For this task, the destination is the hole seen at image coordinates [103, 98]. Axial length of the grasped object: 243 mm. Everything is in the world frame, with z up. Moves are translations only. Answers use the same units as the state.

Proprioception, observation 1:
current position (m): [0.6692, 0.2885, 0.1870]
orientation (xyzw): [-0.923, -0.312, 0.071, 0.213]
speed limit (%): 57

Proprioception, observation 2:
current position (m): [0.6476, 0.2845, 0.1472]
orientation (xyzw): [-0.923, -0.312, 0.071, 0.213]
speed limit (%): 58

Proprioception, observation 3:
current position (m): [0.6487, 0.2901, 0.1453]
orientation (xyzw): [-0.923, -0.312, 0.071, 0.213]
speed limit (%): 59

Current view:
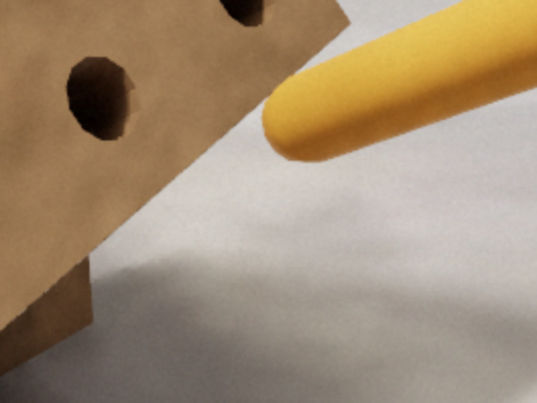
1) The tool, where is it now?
[0.6487, 0.2901, 0.1453]
